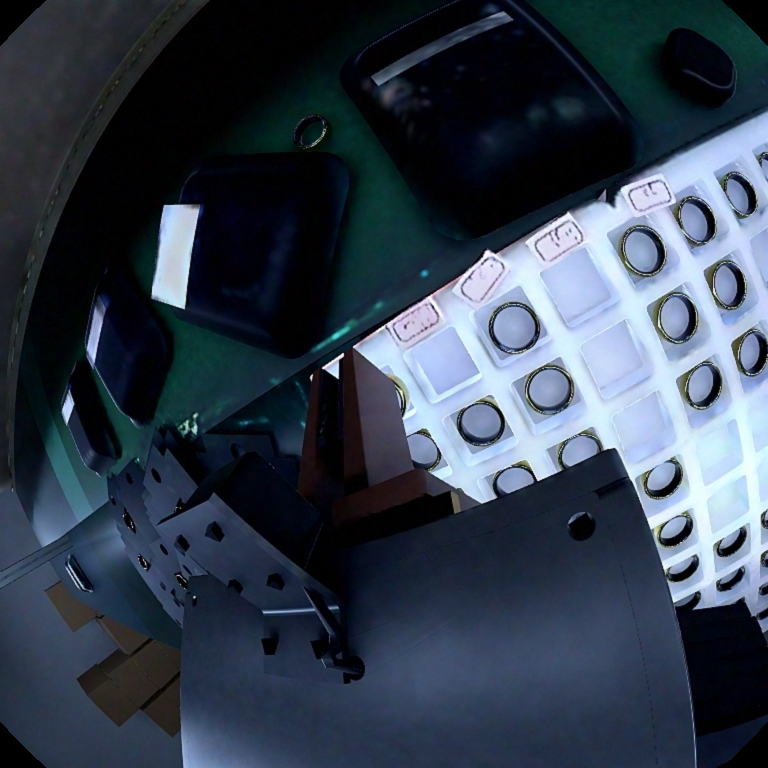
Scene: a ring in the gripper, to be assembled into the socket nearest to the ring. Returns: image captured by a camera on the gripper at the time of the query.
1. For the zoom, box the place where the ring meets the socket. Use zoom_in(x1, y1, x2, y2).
zoom_in(300, 290, 470, 460)
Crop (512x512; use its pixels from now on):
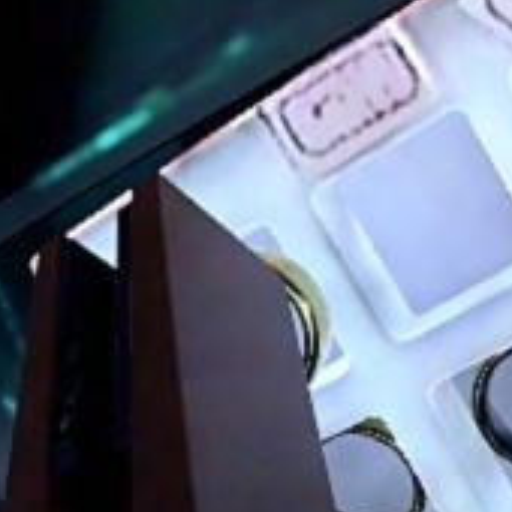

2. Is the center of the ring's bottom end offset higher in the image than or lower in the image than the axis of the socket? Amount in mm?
6.0 mm higher

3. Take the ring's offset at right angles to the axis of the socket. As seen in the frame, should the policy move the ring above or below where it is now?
Below

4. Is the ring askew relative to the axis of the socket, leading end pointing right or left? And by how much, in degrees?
1 deg left

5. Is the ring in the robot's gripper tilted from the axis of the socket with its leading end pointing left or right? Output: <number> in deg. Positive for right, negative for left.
-1
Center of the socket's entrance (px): (241, 331)
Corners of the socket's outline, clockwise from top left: (136, 297), (263, 218), (352, 367), (219, 436)
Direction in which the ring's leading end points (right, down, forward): [0.33, -0.24, 0.91]
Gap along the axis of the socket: 14.3 mm
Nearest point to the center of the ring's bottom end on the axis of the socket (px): (206, 357)
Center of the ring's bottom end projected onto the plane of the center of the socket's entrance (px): (287, 300)
